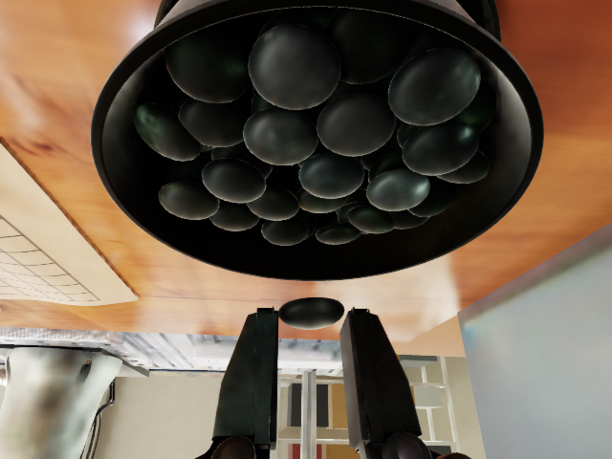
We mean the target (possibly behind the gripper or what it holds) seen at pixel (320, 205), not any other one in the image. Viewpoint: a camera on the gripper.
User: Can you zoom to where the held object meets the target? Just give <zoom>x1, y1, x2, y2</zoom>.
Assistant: <zoom>200, 100, 420, 320</zoom>
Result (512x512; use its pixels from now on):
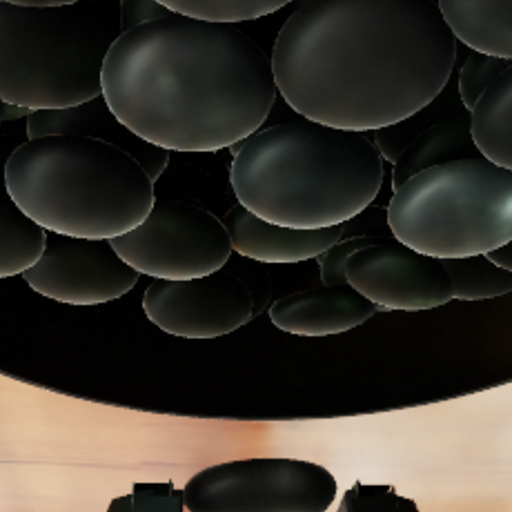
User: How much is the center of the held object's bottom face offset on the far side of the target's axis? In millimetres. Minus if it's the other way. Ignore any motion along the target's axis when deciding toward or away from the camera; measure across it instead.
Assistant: -2.1
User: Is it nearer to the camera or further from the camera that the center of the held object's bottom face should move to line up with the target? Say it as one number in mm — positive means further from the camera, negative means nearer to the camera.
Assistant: 2.1
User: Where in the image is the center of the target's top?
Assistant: (280, 243)
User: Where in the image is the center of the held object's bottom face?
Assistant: (259, 479)
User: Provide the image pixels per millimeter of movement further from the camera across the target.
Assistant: 3.4
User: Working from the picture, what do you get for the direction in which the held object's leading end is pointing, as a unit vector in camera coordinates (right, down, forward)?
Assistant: [-0.05, -0.87, 0.50]
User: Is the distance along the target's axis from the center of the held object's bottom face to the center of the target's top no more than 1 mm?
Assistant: No
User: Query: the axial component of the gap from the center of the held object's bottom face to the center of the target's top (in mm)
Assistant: 40.4 mm
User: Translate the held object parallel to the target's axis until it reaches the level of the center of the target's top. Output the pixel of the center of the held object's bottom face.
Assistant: (260, 236)
